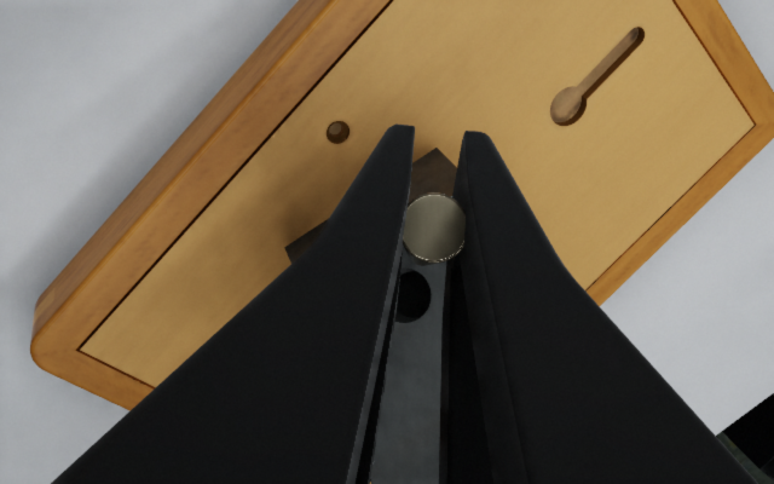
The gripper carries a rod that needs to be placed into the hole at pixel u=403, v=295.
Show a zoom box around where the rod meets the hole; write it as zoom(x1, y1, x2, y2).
zoom(280, 120, 530, 370)
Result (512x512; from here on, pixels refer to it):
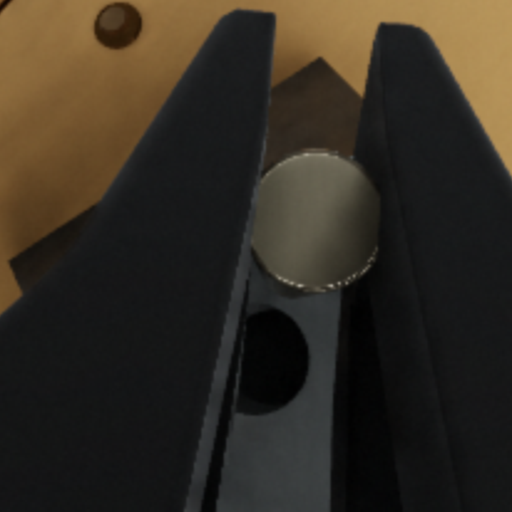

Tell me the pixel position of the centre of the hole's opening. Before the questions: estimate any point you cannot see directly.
(253, 358)

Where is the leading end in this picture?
(292, 266)

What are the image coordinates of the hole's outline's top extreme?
(253, 302)

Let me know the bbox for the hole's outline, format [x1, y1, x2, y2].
[197, 303, 309, 415]

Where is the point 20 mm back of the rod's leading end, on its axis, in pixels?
(301, 248)

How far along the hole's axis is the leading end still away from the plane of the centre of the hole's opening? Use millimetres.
Can't tell exactly when looking along the axis: about 1 to 15 mm. A side view would settle it.

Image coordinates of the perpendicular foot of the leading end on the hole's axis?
(249, 359)

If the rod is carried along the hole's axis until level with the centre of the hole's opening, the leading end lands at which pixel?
(294, 269)

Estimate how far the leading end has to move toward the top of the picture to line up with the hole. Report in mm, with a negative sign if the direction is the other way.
-7.3

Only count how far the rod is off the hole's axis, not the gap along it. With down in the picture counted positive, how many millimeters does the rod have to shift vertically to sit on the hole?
7.3 mm

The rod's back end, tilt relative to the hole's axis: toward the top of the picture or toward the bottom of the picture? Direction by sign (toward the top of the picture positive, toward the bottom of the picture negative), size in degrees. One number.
1

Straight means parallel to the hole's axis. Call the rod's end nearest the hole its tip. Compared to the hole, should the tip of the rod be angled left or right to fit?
Right.

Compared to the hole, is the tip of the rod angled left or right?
Left.
